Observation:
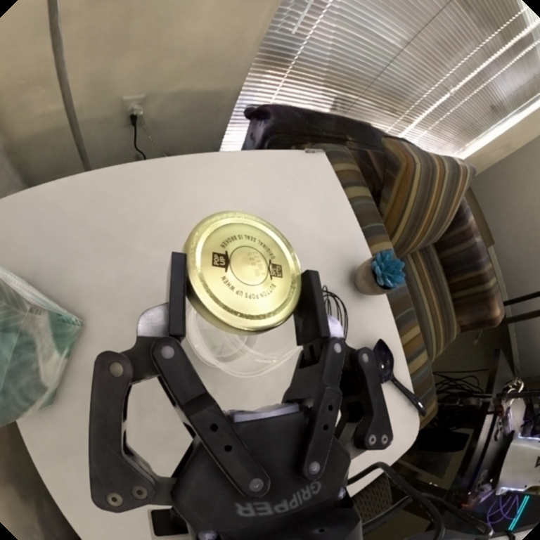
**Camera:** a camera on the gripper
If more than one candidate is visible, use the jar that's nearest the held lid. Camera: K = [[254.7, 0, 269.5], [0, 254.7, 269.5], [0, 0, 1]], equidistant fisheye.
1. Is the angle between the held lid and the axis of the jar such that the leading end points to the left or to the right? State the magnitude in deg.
9° left

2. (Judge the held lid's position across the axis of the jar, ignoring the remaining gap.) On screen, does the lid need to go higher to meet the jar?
No

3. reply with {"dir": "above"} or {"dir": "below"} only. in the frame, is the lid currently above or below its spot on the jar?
{"dir": "above"}

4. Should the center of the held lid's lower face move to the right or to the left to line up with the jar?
right

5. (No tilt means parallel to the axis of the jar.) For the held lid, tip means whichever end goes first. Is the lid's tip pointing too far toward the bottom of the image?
Yes

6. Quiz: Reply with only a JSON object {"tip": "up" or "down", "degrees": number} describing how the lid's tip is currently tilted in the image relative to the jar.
{"tip": "down", "degrees": 8}
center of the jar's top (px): x=273, y=310
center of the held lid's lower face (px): x=241, y=272
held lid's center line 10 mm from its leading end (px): x=249, y=264
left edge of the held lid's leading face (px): x=179, y=261
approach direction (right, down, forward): [-0.36, 0.28, 0.89]
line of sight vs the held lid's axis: 34°
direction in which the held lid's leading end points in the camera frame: [-0.50, 0.39, 0.77]
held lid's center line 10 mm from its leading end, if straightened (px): x=247, y=267
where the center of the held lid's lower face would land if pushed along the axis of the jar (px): x=235, y=279
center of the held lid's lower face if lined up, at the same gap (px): x=282, y=307
